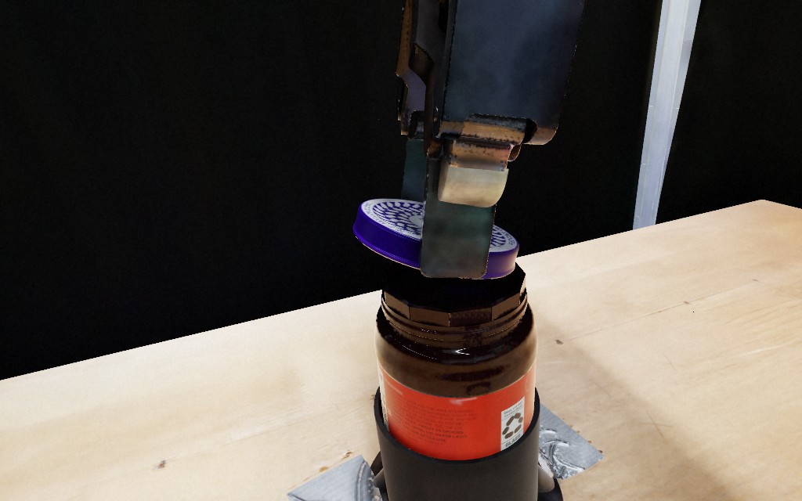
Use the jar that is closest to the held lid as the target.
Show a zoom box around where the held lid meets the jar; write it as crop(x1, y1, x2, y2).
crop(340, 60, 690, 410)
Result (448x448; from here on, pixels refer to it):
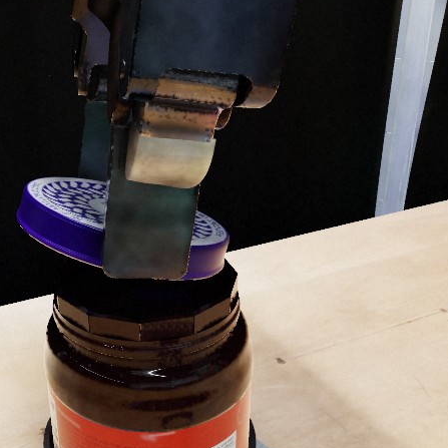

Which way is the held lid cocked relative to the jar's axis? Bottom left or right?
left

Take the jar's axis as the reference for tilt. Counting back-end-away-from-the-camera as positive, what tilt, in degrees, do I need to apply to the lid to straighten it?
-7 degrees

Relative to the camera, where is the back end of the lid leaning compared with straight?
Away from the camera

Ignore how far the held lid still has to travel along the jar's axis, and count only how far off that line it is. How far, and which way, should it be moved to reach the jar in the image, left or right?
7 mm right

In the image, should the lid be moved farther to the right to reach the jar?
Yes

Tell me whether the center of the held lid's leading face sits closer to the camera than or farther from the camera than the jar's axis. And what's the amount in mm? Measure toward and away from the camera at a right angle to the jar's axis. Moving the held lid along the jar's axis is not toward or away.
closer, 1 mm

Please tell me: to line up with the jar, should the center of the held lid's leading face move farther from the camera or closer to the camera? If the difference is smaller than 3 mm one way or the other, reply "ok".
ok

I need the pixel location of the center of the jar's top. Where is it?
(143, 273)

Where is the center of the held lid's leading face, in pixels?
(119, 235)

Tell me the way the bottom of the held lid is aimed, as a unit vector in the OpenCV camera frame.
[-0.21, 0.93, 0.31]

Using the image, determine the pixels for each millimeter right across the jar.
3.1

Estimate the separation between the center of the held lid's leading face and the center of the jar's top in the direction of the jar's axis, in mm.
14 mm

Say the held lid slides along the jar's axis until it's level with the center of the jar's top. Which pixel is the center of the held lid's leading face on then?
(121, 275)
